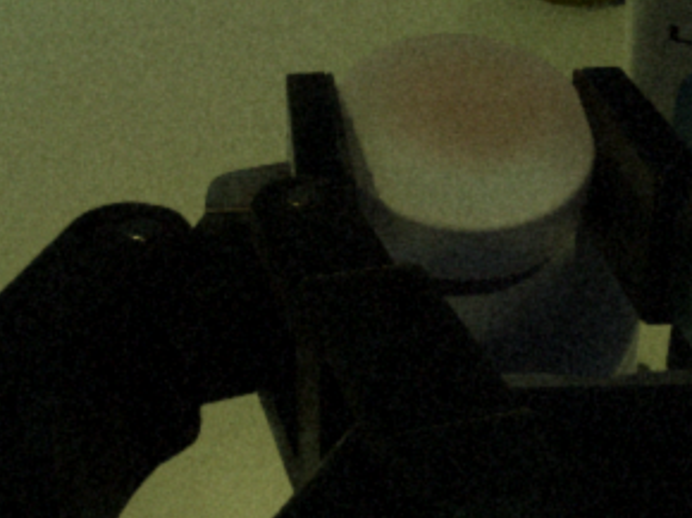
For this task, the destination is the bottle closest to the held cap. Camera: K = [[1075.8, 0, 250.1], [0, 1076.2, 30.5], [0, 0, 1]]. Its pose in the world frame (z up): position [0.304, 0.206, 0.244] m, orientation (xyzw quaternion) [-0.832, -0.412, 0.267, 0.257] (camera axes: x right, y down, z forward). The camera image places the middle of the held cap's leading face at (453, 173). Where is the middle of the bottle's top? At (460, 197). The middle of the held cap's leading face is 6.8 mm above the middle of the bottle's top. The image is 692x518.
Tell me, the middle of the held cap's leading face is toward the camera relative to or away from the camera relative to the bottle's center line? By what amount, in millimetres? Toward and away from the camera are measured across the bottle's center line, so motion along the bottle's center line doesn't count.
0.1 mm away

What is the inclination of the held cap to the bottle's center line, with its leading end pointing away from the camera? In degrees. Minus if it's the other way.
-6

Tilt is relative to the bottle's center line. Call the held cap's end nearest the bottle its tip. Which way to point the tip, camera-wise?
Away from the camera.

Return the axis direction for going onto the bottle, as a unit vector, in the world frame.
[0.00, 0.00, -1.00]

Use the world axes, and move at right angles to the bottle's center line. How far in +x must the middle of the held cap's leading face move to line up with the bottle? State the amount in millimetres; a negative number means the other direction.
+0.3

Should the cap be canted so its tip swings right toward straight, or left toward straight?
Right

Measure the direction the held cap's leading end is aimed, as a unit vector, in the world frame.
[-0.02, -0.22, -0.98]
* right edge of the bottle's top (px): (571, 181)
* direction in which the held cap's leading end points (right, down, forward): [0.04, 0.74, 0.68]
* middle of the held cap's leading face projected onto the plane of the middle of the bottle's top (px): (457, 197)
